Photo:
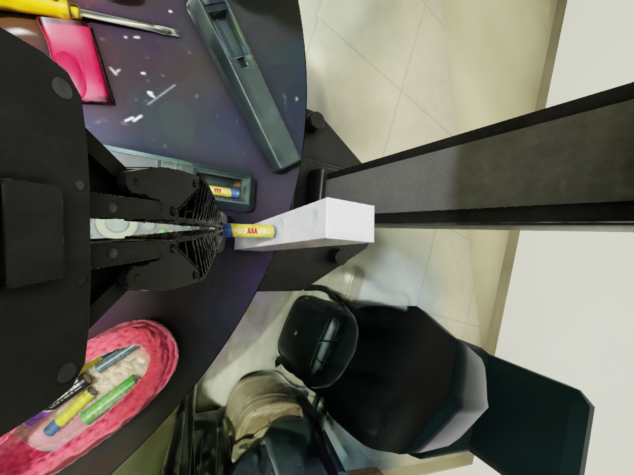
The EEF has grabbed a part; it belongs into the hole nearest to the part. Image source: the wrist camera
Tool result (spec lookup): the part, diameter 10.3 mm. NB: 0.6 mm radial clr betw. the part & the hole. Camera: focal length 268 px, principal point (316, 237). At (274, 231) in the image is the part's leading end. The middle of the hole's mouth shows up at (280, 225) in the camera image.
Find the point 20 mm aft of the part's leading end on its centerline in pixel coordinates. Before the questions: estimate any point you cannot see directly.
(249, 230)
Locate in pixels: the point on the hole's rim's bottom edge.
(279, 232)
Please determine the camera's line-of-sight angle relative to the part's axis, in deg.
77
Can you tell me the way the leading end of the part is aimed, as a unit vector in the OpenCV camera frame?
[0.93, 0.02, 0.38]
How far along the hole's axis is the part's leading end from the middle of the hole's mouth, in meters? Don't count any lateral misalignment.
0.0021 m
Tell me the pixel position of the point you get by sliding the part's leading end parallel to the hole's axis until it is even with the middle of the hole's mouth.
(276, 231)
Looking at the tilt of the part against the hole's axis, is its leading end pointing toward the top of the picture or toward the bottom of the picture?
up
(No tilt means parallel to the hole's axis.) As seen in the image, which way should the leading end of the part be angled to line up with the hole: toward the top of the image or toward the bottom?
bottom
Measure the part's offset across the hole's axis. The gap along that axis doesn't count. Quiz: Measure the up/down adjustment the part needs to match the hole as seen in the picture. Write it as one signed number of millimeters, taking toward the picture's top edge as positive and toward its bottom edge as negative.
+5.2 mm
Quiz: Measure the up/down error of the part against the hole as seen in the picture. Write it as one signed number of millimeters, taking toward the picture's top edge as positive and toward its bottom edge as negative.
-5.2 mm
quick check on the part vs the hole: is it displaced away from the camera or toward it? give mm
away from the camera, 7.1 mm
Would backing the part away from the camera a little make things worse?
Yes
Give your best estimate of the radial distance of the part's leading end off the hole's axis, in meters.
0.0088
